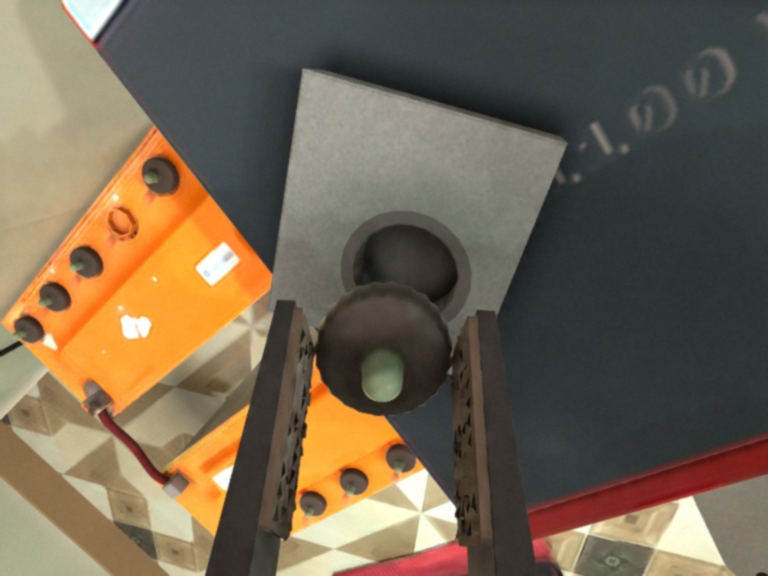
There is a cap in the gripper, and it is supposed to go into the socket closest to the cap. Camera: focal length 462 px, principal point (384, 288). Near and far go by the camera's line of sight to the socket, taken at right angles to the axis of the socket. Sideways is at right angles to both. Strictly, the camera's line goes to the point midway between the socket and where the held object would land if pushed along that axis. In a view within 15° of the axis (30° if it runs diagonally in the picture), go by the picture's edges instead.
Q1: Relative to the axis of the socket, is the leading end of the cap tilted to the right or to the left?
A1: left
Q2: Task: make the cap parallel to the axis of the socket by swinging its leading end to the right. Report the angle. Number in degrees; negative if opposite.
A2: +9.1
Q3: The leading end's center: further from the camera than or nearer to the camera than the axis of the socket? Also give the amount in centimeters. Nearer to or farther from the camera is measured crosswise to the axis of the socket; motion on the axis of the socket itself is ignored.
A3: 0.29 cm further
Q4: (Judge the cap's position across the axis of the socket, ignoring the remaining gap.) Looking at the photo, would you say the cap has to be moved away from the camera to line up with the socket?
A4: No
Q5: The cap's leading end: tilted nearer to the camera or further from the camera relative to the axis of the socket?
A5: further
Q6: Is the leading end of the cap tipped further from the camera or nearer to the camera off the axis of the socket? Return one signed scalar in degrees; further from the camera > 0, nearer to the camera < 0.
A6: +10.1
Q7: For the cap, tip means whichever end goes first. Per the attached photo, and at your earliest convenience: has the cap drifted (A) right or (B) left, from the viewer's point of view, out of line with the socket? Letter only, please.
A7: A
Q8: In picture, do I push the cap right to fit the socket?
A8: No
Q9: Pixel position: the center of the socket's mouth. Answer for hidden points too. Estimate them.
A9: (404, 276)
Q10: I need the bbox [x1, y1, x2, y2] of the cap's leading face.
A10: [318, 280, 449, 400]
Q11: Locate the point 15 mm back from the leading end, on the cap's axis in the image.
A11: (382, 369)
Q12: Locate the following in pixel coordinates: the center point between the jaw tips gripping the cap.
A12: (384, 333)
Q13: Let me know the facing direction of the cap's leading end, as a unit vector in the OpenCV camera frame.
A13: [0.02, -0.31, 0.95]
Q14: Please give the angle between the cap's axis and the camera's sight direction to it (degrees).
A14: 25.0
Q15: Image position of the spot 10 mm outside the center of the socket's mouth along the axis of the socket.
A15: (398, 287)
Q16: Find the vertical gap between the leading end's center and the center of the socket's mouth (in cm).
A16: 3.85
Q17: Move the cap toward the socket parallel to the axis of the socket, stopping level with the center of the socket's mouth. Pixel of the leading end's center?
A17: (409, 287)
